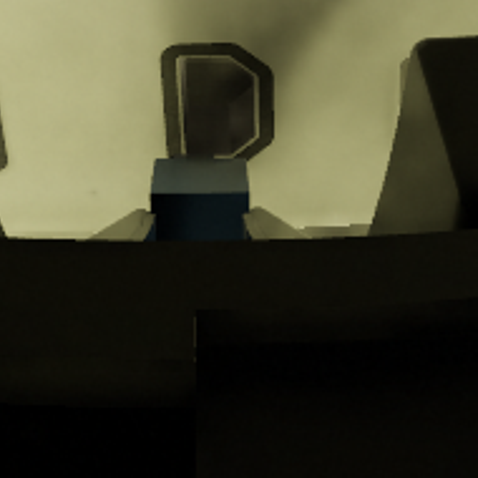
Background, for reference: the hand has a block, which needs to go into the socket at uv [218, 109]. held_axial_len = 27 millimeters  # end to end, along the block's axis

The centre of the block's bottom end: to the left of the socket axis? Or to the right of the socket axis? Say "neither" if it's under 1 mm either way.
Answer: left

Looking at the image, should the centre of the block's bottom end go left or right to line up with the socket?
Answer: right

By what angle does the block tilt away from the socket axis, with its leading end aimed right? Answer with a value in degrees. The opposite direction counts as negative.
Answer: 0

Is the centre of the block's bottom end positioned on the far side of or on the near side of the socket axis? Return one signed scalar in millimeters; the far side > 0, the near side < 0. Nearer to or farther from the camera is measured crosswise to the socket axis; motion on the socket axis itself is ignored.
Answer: 13

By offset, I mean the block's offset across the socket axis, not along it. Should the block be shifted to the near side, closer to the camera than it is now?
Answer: Yes

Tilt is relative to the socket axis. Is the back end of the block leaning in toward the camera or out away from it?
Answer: toward

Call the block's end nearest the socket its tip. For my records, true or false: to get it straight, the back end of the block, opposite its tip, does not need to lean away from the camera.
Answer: False

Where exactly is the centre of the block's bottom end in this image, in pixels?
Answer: x=201, y=208

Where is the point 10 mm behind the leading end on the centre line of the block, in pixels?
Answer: x=201, y=229

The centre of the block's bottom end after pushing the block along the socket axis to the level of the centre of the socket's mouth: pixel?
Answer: x=201, y=173
